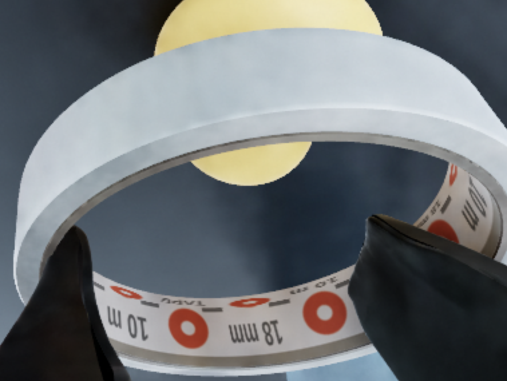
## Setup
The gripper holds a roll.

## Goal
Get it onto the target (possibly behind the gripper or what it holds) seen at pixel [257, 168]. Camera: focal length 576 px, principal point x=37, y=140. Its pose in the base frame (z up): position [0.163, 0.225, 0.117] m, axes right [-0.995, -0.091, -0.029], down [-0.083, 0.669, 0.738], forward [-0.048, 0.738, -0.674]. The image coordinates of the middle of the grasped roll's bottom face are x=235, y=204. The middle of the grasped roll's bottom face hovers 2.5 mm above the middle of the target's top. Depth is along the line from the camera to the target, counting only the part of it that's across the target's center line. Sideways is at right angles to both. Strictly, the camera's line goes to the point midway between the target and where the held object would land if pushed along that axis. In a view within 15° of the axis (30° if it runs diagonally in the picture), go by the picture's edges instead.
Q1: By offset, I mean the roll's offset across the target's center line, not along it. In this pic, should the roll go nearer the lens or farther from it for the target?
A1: Nearer

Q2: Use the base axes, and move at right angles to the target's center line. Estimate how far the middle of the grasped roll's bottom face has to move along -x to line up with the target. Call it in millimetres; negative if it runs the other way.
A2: 1.6

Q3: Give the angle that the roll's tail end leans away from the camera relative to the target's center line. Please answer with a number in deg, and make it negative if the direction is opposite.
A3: -1.2

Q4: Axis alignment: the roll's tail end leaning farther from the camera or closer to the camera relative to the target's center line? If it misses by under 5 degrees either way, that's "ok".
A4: ok

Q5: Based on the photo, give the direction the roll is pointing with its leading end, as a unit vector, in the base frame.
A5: [-0.01, 0.02, -1.00]

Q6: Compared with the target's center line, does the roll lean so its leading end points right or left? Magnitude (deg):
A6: 0.3 degrees left

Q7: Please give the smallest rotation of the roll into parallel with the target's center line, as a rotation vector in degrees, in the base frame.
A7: [-1, 0, 0]

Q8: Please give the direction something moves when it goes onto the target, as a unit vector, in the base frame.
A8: [0.00, 0.00, -1.00]

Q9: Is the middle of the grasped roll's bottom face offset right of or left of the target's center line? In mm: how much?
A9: 5.7 mm left

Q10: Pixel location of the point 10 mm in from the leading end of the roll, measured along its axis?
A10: x=246, y=246

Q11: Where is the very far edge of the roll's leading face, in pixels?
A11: x=266, y=304

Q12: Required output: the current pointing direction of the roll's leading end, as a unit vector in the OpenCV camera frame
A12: [0.03, -0.72, 0.69]

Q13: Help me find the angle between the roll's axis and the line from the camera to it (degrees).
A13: 54.4

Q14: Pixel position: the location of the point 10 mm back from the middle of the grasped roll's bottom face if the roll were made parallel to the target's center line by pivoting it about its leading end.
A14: x=246, y=247

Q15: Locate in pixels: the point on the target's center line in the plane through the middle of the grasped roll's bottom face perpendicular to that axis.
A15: x=259, y=178

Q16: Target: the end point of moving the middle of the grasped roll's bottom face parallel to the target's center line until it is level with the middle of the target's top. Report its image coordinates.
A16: x=233, y=195
